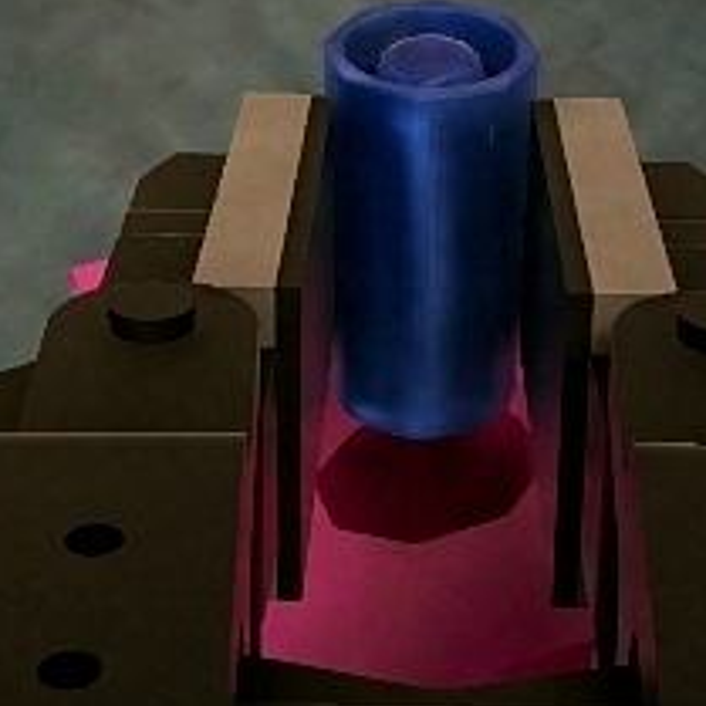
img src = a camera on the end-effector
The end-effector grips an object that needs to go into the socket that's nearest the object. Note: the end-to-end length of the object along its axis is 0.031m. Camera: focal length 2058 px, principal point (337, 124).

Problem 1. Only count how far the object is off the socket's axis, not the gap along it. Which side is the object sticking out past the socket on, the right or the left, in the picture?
right
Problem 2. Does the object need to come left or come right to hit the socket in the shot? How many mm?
Left, 1.0 mm
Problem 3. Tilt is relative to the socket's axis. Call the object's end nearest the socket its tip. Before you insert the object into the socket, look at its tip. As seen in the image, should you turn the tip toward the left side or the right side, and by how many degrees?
The right side, 10 degrees
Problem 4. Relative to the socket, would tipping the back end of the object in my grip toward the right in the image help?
No
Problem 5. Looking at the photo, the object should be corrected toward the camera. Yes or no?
No
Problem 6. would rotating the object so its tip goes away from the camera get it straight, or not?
no
